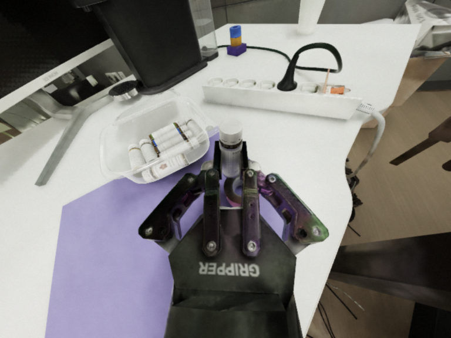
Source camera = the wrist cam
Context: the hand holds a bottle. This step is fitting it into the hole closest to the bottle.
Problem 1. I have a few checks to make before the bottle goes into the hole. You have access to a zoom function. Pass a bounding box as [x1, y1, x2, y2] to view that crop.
[170, 120, 280, 230]
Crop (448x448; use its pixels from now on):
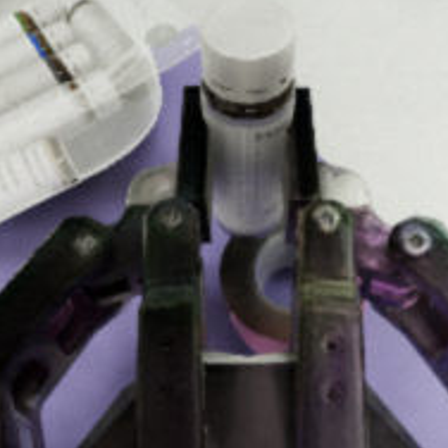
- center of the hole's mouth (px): (293, 269)
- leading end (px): (247, 210)
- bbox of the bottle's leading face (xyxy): [212, 182, 282, 241]
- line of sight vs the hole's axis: 25.8 degrees
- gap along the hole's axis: 16.9 mm
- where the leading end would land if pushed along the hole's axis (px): (252, 235)
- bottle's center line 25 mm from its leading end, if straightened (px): (238, 166)
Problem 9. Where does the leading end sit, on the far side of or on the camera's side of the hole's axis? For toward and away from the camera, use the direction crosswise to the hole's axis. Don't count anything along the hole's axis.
far side
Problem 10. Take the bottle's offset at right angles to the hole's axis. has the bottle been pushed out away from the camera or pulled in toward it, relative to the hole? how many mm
pushed out away from the camera, 15.8 mm
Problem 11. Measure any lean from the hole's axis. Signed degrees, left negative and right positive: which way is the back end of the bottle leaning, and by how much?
+6.5°
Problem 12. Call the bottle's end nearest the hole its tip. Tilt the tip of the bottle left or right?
Right
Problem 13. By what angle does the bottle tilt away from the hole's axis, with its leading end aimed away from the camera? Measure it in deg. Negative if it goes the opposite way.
+0.8
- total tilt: 6.5 degrees
